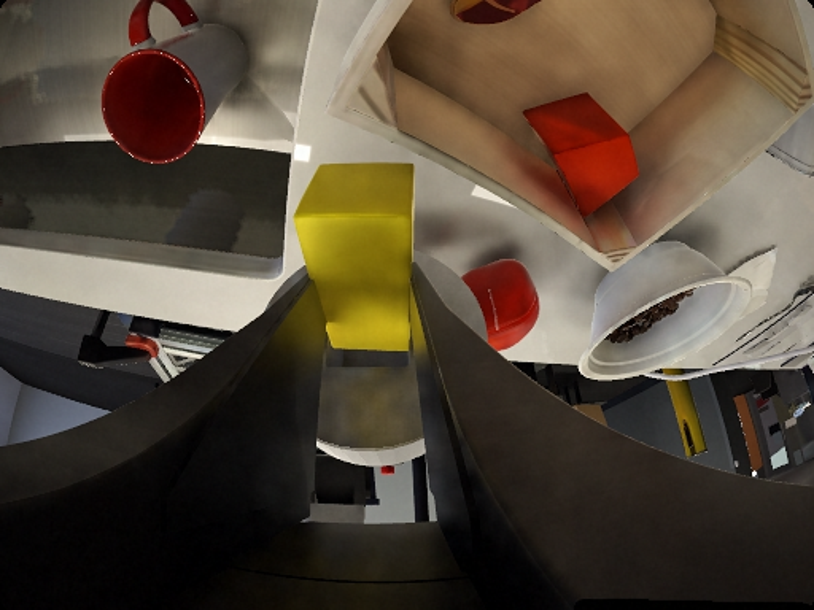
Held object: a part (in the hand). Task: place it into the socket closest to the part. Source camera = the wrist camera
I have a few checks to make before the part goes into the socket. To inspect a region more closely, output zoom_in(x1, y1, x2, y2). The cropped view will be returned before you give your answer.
zoom_in(220, 160, 510, 450)
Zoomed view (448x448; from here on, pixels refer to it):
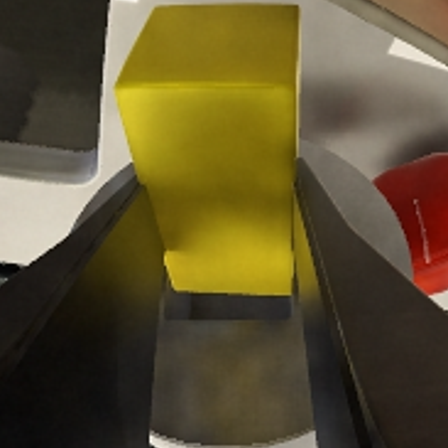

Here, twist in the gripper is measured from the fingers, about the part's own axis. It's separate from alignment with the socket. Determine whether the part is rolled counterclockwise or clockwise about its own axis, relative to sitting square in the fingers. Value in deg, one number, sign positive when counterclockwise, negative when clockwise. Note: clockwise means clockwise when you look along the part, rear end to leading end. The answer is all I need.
-5

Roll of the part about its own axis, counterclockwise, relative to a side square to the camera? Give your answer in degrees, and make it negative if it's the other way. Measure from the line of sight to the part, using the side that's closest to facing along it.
-13

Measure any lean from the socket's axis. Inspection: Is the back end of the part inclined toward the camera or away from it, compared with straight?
The back end is inclined 5° away from the camera.

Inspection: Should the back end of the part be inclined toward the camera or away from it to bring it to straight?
The back end should be inclined 5° toward the camera.

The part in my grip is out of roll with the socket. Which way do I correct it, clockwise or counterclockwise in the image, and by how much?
Counterclockwise, by 4°.

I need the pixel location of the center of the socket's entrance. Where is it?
(229, 263)

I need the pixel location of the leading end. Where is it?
(238, 245)

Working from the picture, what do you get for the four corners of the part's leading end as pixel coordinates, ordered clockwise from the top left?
(192, 201), (297, 203), (293, 297), (173, 292)

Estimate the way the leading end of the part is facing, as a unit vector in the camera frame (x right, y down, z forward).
[0.01, 0.62, 0.78]

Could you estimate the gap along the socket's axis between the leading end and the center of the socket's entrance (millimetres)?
8.4

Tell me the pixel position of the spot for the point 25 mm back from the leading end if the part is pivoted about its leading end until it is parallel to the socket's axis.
(229, 184)

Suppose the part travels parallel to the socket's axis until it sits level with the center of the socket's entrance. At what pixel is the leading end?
(241, 262)

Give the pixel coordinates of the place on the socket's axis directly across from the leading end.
(226, 247)
